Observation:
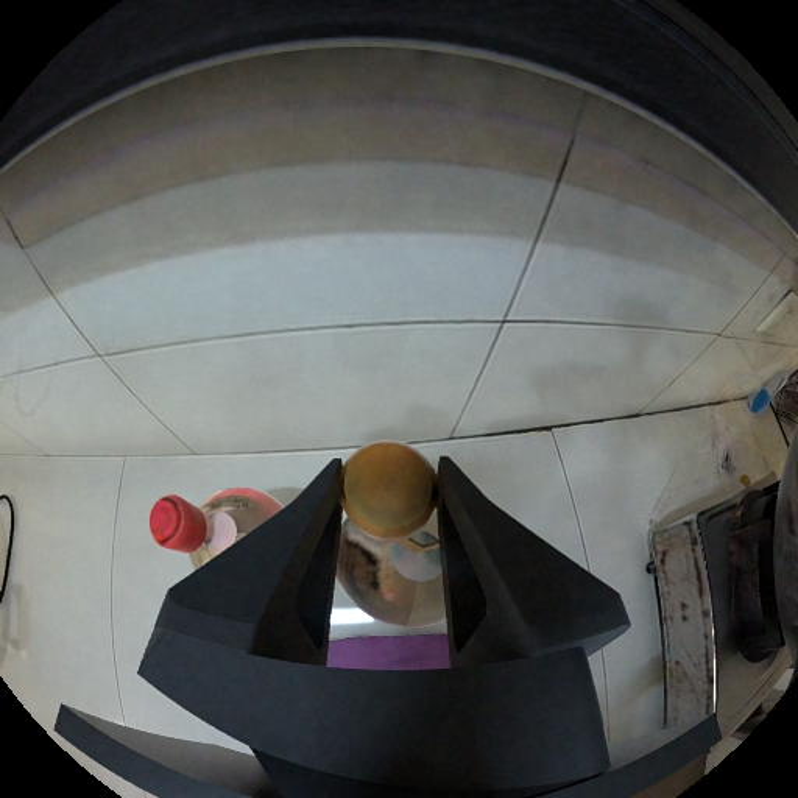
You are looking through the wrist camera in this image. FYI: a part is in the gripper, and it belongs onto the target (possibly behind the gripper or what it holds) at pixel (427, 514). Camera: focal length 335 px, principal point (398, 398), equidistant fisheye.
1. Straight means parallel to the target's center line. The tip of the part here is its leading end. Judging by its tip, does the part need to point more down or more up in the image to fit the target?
down
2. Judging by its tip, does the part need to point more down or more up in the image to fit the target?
down
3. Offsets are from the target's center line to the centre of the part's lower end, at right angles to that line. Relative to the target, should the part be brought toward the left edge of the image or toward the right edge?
It should be brought toward the right edge.
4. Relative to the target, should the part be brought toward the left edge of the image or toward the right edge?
It should be brought toward the right edge.
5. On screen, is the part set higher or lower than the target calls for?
higher
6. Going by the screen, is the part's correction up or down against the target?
The correction is down on the screen.
